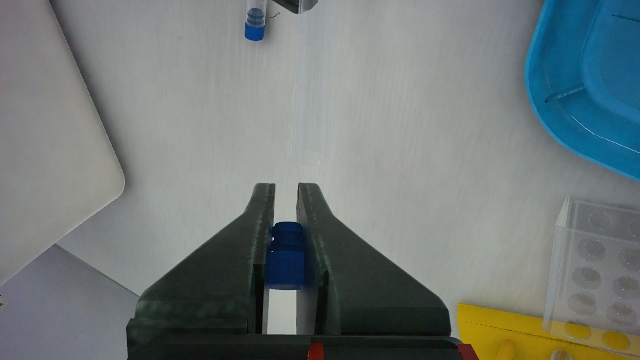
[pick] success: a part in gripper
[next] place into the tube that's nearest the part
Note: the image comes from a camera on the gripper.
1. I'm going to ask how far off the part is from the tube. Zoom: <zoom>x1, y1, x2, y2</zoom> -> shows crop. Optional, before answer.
<zoom>210, 120, 390, 300</zoom>
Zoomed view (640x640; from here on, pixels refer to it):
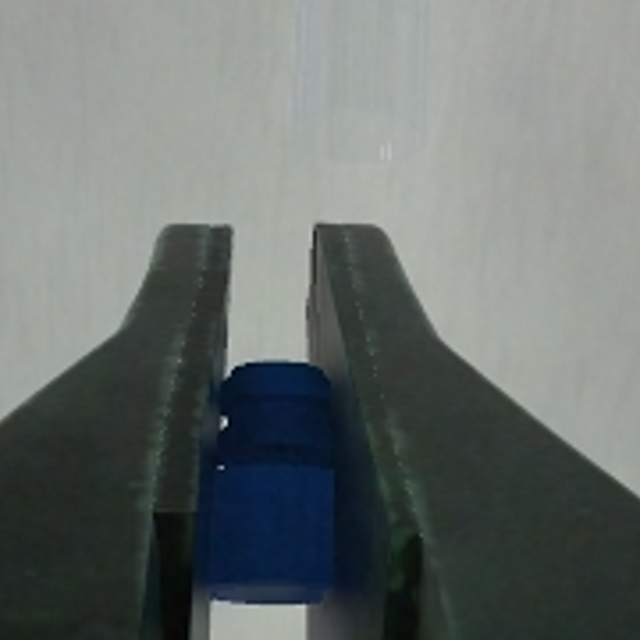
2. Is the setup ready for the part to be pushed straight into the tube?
Not yet. Move the part 5.8 mm right and 2.9 mm closer to the camera. Then slide it straight in.
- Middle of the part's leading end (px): (278, 372)
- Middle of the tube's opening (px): (358, 136)
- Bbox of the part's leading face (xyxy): [215, 356, 340, 388]
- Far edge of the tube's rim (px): (356, 160)
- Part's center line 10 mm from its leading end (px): (275, 494)
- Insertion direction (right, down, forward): [0.03, -0.93, 0.37]
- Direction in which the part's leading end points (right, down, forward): [0.00, -0.94, 0.34]
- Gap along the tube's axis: 20.0 mm
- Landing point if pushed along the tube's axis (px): (289, 147)
